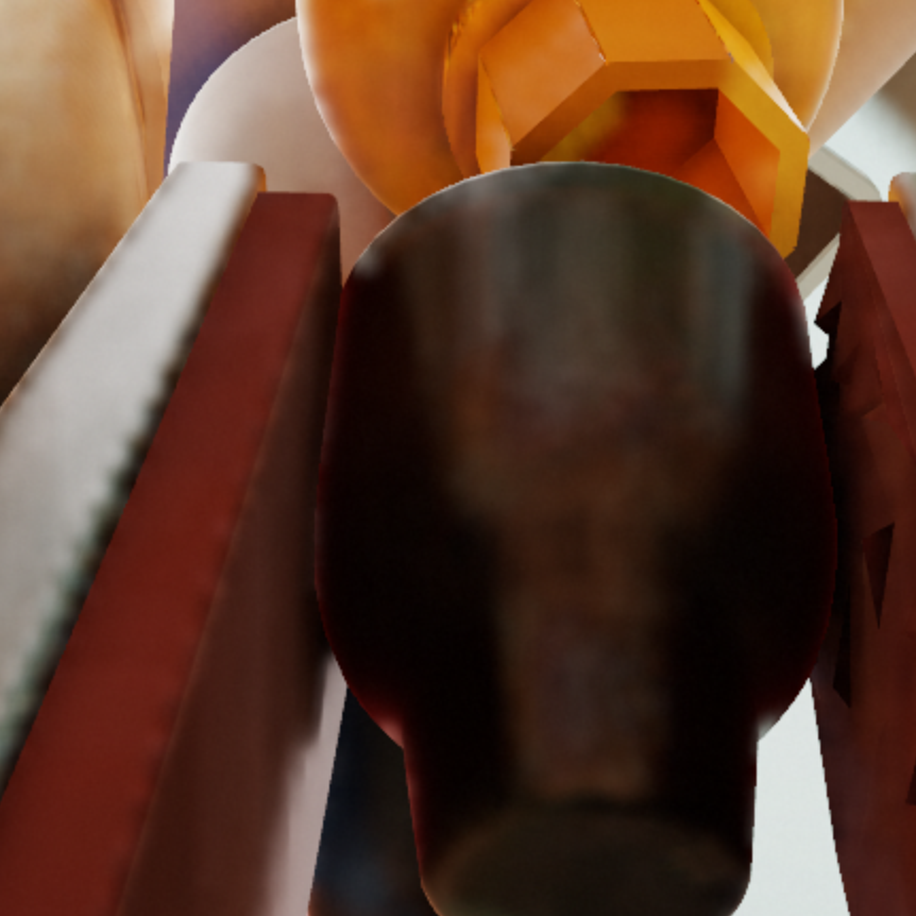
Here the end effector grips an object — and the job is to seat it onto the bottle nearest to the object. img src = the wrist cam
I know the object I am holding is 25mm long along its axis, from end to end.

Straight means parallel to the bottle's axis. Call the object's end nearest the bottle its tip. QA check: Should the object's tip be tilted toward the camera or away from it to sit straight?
The tip should be tilted 7° away from the camera.
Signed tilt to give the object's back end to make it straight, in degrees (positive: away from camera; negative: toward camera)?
-7°
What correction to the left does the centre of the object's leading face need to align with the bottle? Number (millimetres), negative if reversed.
-5.8
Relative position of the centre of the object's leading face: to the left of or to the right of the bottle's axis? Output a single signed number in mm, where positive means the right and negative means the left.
-5.8
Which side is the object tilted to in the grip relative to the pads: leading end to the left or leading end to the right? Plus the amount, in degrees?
left, 1°
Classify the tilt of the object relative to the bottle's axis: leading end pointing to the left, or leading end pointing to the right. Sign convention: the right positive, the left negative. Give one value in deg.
+12
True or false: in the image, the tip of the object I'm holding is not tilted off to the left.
True
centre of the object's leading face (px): (569, 343)
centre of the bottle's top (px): (656, 200)
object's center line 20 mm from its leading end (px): (574, 758)
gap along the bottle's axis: 11.2 mm
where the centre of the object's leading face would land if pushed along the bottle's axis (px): (527, 213)
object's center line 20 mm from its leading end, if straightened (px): (678, 679)
